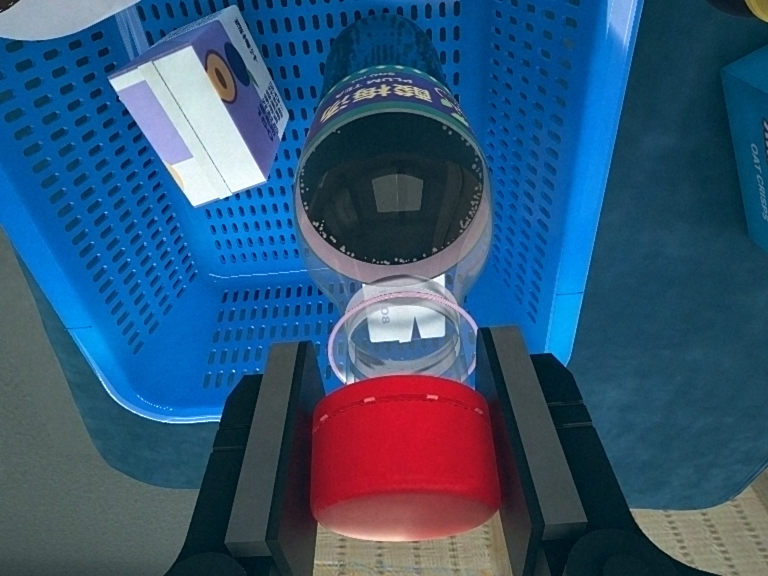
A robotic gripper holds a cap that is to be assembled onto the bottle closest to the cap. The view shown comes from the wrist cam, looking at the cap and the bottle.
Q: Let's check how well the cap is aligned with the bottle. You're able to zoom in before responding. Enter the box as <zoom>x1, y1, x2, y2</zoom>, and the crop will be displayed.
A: <zoom>180, 216, 540, 576</zoom>
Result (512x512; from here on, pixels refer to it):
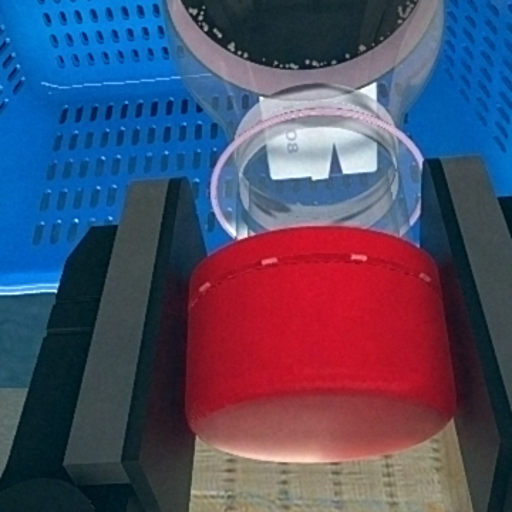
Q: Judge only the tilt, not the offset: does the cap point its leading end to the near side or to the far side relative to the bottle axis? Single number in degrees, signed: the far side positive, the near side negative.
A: -13
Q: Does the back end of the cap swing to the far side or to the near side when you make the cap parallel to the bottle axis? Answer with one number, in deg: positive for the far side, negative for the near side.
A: -13
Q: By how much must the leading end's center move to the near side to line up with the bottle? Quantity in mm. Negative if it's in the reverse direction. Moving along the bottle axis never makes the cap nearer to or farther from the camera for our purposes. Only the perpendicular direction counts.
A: -5.8
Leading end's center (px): [314, 286]
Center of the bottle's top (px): [326, 283]
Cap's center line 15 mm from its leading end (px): [320, 412]
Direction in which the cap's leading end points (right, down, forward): [-0.03, -0.78, 0.63]
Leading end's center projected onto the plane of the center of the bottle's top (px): [312, 255]
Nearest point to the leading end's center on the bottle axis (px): [329, 313]
